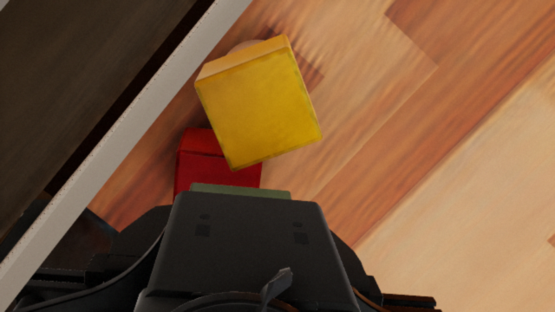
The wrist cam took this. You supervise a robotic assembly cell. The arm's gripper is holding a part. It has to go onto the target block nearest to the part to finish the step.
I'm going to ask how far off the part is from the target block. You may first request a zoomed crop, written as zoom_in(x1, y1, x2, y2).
zoom_in(120, 40, 350, 270)
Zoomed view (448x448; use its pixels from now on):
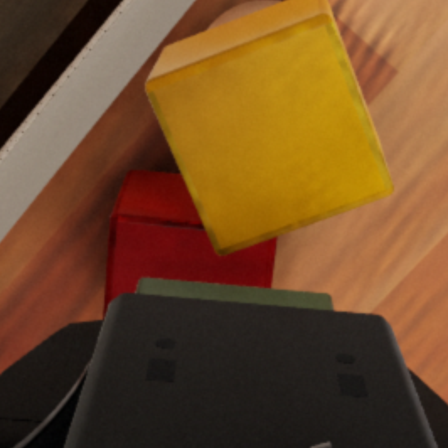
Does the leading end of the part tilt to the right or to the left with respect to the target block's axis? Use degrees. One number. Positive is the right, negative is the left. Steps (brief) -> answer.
Leading end at (227, 371)
10 mm back along its center line: (226, 402)
If it were straight, that would be at (225, 402)
The difference has a component of 0.4 px to the right
At about 6.88 px/mm, that's 0.4 / 6.88 = 0.1 mm
Its tail end leans asin(0.1 / 10) = 1° that way, so its leading end points to the left
Answer: -1
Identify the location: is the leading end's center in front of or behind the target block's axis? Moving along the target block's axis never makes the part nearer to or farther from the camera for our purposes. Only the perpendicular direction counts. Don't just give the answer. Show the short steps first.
Leading end at (227, 371), target block at (187, 298)
Gap along the axis ≈ 33.4 mm
Pushed straight on, it lands at (232, 288)
Its miss has a component of 14.5 px toward the viewer
Scale that way ≈ 5.11 px/mm
Offset = 14.5 / 5.11 = 2.8 mm
Answer: in front
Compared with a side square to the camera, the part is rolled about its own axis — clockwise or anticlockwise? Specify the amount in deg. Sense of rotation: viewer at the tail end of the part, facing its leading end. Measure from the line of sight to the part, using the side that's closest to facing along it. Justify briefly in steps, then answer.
Across its leading end, its midline runs from (132, 363) to (321, 379)
Square to the camera, that would run from (132, 367) to (322, 374)
So it's rolled about 3° clockwise
Answer: 3 degrees clockwise
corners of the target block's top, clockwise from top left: (109, 214), (278, 231), (261, 379), (98, 364)
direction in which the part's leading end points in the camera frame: [-0.04, -0.33, 0.94]
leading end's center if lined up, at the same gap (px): (174, 383)
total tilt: 0 degrees
